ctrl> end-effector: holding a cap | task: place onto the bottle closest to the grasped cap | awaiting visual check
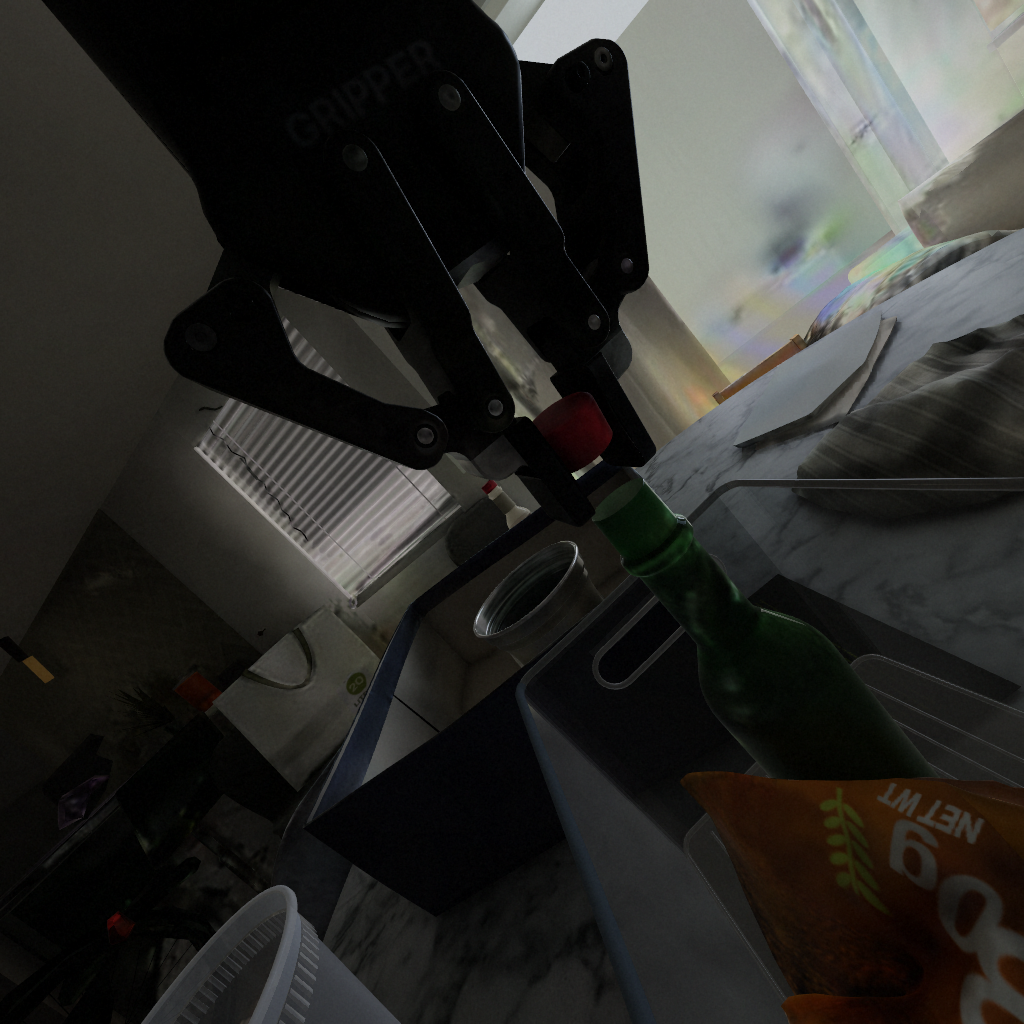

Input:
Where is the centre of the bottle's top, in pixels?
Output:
(616, 499)
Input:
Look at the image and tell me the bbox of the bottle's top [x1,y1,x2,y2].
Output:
[591, 477, 644, 521]
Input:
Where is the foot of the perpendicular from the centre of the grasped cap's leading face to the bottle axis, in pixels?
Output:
(576, 451)
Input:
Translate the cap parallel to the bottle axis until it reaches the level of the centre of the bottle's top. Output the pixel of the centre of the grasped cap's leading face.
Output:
(619, 499)
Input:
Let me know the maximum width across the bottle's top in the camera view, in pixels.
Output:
65 px
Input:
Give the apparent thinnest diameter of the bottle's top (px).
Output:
19 px
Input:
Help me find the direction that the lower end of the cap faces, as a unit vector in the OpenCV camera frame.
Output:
[0.57, 0.70, 0.43]
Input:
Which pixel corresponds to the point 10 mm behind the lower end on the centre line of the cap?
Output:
(562, 425)
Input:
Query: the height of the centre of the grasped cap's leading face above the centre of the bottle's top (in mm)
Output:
20.8 mm
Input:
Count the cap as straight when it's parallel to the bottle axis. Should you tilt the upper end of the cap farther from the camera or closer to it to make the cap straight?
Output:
farther
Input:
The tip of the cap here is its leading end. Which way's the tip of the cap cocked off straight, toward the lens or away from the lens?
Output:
Away
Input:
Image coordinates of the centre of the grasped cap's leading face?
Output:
(578, 450)
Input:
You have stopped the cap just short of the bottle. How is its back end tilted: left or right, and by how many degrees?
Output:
Right, 6.3°
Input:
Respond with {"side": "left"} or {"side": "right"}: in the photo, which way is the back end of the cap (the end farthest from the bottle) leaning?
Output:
{"side": "right"}
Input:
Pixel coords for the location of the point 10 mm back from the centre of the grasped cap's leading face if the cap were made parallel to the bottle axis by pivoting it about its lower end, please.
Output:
(557, 426)
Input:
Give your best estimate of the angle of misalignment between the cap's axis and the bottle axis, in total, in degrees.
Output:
17.1°
